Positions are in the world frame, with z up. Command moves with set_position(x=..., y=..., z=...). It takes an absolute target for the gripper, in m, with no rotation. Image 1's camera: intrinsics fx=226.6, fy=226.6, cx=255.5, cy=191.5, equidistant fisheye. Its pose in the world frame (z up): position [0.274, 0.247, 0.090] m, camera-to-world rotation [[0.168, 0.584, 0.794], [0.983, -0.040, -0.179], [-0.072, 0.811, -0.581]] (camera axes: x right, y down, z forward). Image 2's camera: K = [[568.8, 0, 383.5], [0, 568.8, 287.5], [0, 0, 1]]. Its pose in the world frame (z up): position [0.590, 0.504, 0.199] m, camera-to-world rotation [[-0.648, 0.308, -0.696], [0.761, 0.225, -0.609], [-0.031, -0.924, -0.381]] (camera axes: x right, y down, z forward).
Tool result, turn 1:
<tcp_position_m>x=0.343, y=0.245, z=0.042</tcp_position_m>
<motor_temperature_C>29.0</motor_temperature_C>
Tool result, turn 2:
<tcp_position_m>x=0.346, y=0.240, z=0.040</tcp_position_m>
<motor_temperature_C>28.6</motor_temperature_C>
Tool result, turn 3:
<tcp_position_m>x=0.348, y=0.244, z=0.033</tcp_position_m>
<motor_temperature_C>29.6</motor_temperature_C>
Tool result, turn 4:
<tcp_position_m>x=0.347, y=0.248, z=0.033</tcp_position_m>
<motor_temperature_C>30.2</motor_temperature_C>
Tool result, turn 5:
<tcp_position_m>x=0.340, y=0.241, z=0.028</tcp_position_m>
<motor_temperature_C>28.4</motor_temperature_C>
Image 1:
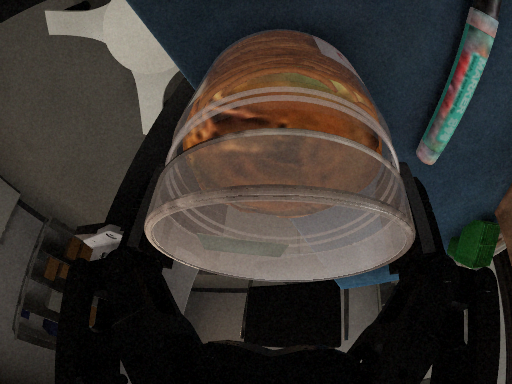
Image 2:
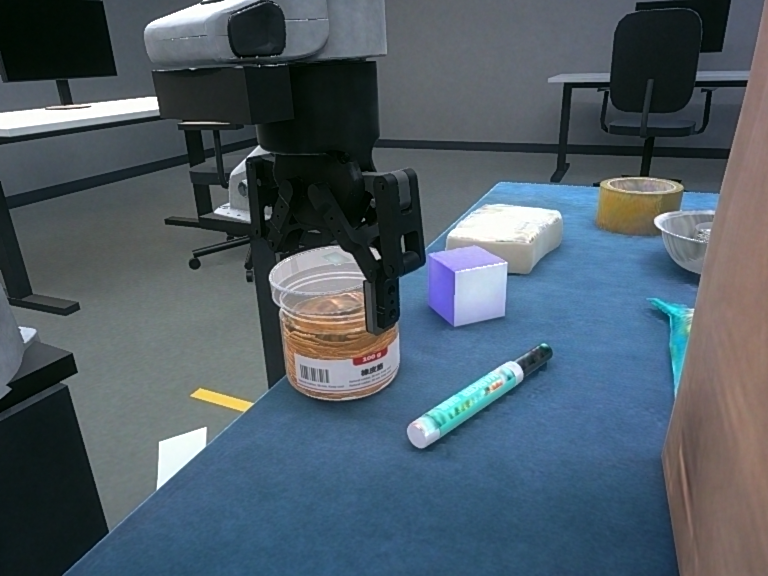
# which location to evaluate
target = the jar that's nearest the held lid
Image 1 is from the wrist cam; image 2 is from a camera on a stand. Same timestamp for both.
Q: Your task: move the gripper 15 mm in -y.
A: set_position(x=0.340, y=0.226, z=0.028)
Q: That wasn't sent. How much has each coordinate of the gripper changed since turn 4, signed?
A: x=-0.007, y=-0.007, z=-0.005
